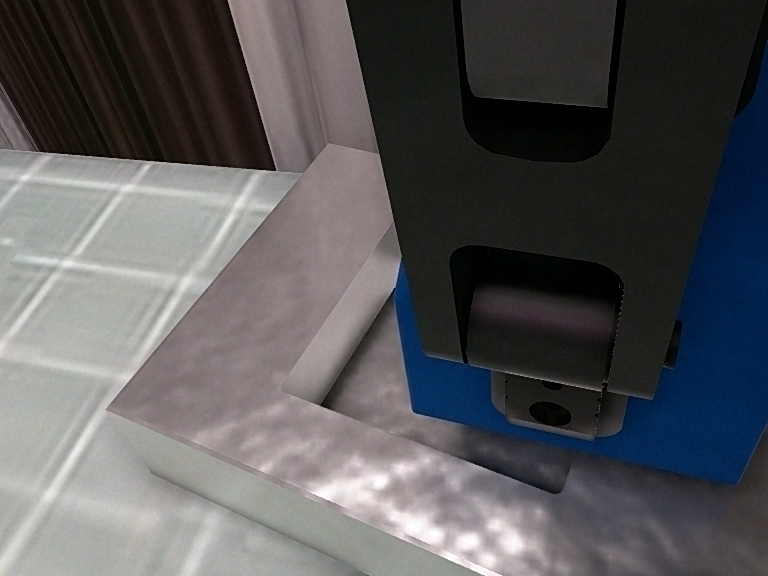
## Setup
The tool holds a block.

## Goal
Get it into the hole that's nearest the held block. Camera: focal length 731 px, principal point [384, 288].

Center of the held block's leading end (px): [588, 324]
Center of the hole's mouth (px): [467, 326]
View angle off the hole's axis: 39 degrees
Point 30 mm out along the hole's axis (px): [462, 234]
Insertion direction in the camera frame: [0.12, 0.67, 0.73]
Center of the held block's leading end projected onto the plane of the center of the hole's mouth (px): [586, 340]

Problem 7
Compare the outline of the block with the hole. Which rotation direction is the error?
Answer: Counterclockwise

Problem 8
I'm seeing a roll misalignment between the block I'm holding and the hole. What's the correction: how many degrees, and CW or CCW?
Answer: 8° CW

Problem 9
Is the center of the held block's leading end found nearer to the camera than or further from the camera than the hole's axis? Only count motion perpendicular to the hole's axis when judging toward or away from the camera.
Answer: Nearer
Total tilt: 0 degrees
